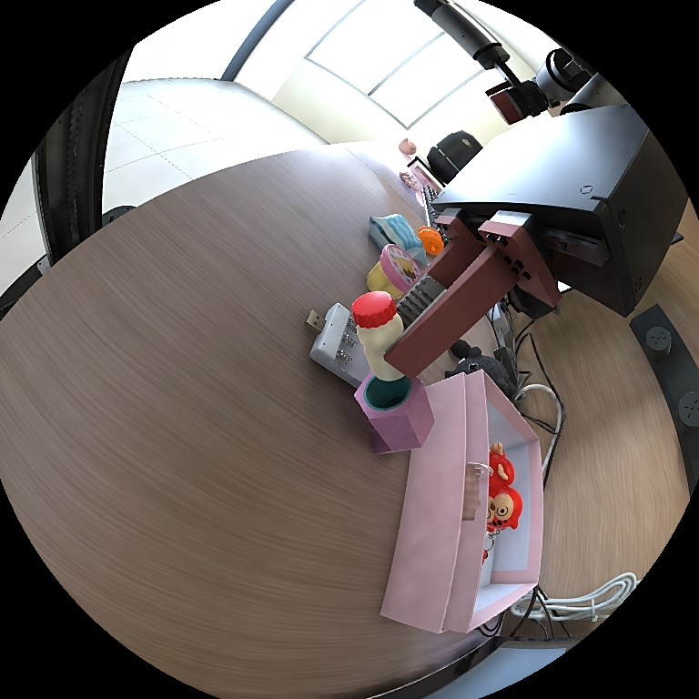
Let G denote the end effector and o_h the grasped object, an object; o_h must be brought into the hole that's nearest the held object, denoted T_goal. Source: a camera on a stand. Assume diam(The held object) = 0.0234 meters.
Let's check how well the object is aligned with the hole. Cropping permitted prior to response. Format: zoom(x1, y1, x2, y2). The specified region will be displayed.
zoom(310, 280, 470, 440)
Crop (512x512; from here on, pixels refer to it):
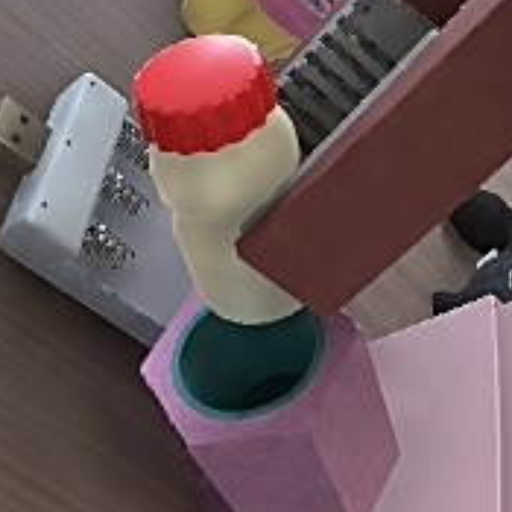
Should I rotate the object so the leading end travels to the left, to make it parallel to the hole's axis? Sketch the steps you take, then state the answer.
Leading end at (263, 276)
30 mm back along its center line: (221, 148)
If it were straight, that would be at (206, 154)
The difference has a component of 16.1 px to the right
At about 6.62 px/mm, that's 16.1 / 6.62 = 2.4 mm
Its back end leans asin(2.4 / 30) = 5° that way, so its leading end points to the left
Answer: No
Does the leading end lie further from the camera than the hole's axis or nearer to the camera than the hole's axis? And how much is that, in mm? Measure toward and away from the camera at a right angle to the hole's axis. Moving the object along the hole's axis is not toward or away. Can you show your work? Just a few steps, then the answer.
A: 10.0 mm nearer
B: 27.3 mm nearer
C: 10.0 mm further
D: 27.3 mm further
Leading end at (263, 276), hole at (246, 350)
Gap along the axis ≈ 3.9 mm
Pushed straight in, it lands at (269, 290)
Its miss has a component of 43.7 px further from the camera
Scale that way ≈ 4.38 px/mm
Offset = 43.7 / 4.38 = 10.0 mm
Answer: C
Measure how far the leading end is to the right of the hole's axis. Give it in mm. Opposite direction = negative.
8.2
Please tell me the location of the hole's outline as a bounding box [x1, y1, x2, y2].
[178, 293, 316, 412]
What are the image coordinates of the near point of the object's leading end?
(286, 321)
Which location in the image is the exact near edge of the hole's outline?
(270, 404)
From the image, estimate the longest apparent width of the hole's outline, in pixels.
144 px
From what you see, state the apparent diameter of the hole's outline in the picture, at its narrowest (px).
111 px
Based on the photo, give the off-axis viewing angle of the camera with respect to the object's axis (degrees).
43°
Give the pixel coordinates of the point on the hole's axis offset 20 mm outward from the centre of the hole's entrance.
(208, 278)
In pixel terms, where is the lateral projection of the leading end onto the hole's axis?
(239, 337)
